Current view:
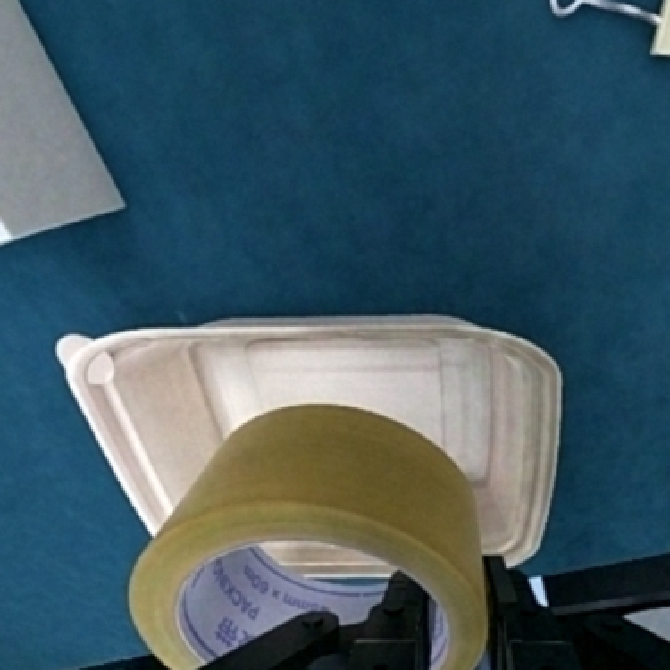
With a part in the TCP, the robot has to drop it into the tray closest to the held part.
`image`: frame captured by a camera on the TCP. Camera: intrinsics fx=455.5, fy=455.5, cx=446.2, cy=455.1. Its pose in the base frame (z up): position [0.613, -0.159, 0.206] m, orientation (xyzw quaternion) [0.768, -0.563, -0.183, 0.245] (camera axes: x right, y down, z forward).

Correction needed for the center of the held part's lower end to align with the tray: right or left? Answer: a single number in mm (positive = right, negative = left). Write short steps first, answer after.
Leading end at (344, 519), tray at (335, 476)
Gap along the axis ≈ 26.9 mm
Pushed straight in, it lands at (356, 475)
Its miss has a component of 20.0 px right
Scale that way ≈ 2.39 px/mm
Offset = 20.0 / 2.39 = 8.4 mm
Final answer: -8.4
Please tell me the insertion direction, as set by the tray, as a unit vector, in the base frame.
[0.00, 0.00, -1.00]
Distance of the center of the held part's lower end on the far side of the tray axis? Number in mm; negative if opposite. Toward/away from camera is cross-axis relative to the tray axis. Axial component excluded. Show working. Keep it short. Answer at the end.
Leading end at (344, 519), tray at (335, 476)
Gap along the axis ≈ 26.9 mm
Pushed straight in, it lands at (356, 475)
Its miss has a component of 6.4 px towards the camera
Scale that way ≈ 1.81 px/mm
Offset = 6.4 / 1.81 = 3.5 mm
Final answer: -3.5
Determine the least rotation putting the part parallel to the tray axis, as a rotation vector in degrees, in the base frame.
[0, -1, 0]
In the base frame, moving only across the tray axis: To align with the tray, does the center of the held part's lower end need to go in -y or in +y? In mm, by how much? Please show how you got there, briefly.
Move right ≈ -8.3 mm, along [-0.05, -1.00, 0.00]
Move away from the camera ≈ 3.6 mm, along [-1.00, 0.05, 0.00]
y: -8.3 × -1.0 + 3.6 × 0.05 = 8.5 mm
Final answer: 8.5 mm +y
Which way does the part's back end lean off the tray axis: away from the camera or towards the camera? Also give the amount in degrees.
1° towards
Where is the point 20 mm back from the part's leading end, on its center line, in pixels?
(333, 559)
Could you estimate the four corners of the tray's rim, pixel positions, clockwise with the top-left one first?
(55, 337), (561, 329), (529, 572), (182, 575)
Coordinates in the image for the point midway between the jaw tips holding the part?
(458, 590)
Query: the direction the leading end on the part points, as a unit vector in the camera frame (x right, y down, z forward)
[0.00, -0.56, 0.83]
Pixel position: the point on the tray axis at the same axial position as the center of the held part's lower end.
(320, 520)
